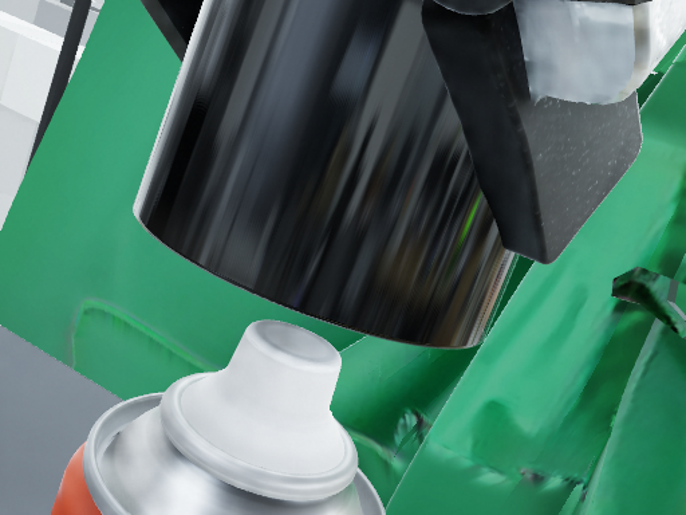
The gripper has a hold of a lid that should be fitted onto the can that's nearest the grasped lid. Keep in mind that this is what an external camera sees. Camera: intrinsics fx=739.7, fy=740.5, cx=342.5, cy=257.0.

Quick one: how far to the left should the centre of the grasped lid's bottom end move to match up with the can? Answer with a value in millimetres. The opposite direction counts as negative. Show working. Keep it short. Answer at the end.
Bottom at [313, 264], can at [296, 340]
Gap along the axis ≈ 12.7 mm
Pushed straight on, it lands at [284, 341]
Its miss has a component of 11.2 px to the left
Scale that way ≈ 6.6 px/mm
Offset = 11.2 / 6.6 = 1.7 mm
So: -1.7

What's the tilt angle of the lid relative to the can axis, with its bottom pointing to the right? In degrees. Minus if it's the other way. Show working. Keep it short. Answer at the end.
Bottom at [313, 264]
30 mm back along its center line: [388, 66]
If it were straight, that would be at [390, 67]
The difference has a component of 1.9 px to the left
At about 7.24 px/mm, that's 1.9 / 7.24 = 0.3 mm
Its top leans asin(0.3 / 30) = 1° that way, so its bottom points to the right
So: 1

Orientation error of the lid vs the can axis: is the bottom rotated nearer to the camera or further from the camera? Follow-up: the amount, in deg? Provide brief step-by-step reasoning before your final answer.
If it were straight, the lid would be seen about 76° from end-on
It's seen about 78° from end-on
Its top leans 78 - 76 = 2° further from the camera, so its bottom points nearer to the camera
So: 2° nearer

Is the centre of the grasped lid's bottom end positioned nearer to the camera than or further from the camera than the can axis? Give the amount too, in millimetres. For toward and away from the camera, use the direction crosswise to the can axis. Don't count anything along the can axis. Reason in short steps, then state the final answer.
Bottom at [313, 264], can at [296, 340]
Gap along the axis ≈ 12.7 mm
Pushed straight on, it lands at [284, 341]
Its miss has a component of 5.2 px nearer to the camera
Scale that way ≈ 2.24 px/mm
Offset = 5.2 / 2.24 = 2.3 mm
So: 2.3 mm nearer
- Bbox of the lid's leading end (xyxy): [132, 197, 485, 350]
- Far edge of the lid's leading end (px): [326, 235]
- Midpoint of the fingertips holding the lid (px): [406, 160]
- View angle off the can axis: 71°
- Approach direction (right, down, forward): [-0.36, 0.91, 0.21]
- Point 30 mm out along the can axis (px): [368, 156]
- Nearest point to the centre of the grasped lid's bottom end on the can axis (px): [325, 265]
